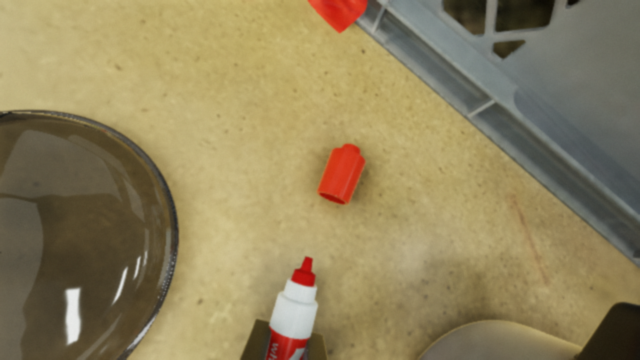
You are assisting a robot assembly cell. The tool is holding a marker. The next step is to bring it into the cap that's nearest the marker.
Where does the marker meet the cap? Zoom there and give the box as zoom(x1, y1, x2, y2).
zoom(190, 130, 420, 360)
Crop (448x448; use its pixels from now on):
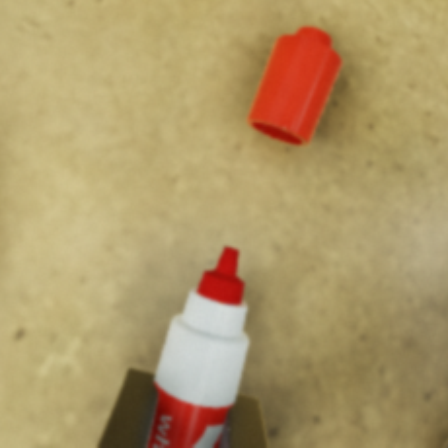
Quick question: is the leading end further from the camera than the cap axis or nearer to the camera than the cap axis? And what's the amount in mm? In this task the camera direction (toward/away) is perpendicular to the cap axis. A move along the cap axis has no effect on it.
Unclear from this view: probably between 12.0 mm nearer and 1.0 mm nearer. A closer look or another angle would help.
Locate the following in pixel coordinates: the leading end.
(232, 248)
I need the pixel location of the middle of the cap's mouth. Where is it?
(277, 133)
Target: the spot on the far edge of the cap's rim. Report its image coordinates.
(275, 138)
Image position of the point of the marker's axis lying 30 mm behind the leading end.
(191, 403)
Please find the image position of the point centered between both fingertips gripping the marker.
(179, 438)
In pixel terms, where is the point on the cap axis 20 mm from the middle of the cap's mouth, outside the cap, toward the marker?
(246, 212)
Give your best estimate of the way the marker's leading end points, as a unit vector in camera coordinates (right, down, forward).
[0.26, -0.93, 0.25]
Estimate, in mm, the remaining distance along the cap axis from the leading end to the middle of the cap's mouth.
28.2 mm
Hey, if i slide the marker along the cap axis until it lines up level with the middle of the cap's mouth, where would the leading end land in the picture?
(279, 128)
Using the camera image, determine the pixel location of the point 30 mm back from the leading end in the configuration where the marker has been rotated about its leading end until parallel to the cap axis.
(173, 397)
